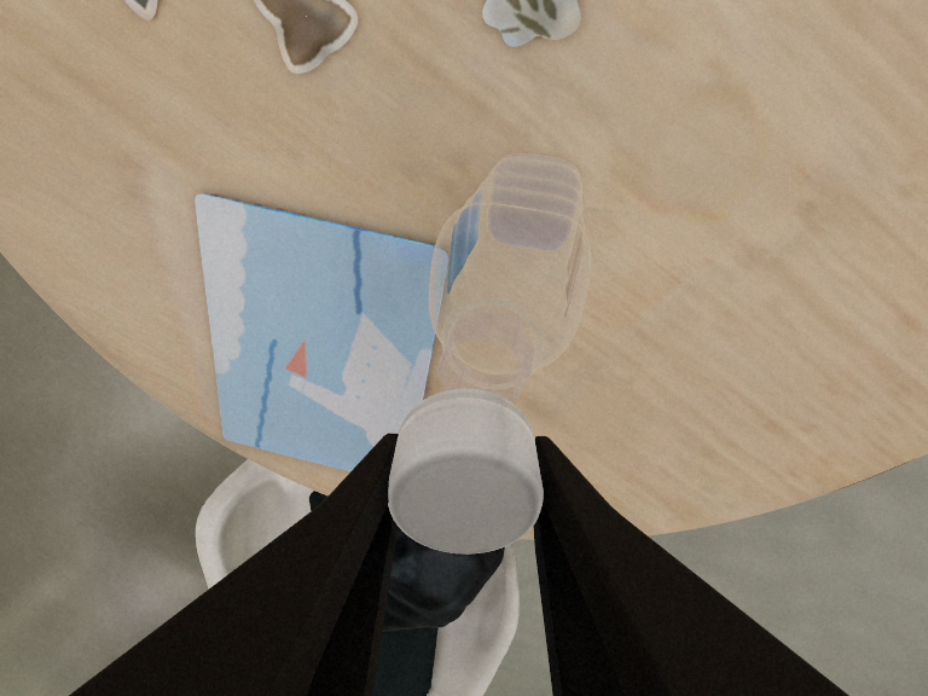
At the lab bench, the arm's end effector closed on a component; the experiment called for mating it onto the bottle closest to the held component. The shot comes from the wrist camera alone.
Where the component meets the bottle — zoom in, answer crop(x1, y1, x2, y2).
crop(340, 250, 640, 550)
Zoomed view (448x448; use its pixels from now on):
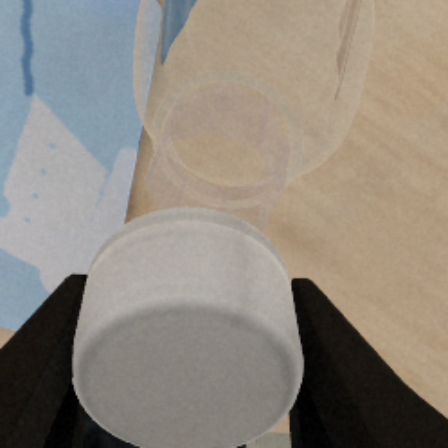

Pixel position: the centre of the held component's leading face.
(188, 279)

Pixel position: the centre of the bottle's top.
(212, 185)

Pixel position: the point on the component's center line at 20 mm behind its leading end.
(186, 378)

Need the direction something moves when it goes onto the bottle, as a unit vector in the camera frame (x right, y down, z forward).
[0.19, -0.50, 0.84]

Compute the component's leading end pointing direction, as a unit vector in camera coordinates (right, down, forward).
[0.02, -0.51, 0.86]

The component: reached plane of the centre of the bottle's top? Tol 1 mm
no

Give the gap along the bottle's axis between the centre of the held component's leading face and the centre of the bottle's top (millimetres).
24.9 mm

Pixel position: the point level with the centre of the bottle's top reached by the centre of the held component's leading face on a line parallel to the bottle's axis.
(212, 194)

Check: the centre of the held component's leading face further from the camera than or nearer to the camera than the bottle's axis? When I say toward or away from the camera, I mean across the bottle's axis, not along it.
further

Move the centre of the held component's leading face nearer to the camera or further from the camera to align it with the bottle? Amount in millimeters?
nearer, 2.0 mm

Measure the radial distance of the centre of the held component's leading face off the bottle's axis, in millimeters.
2.1 mm
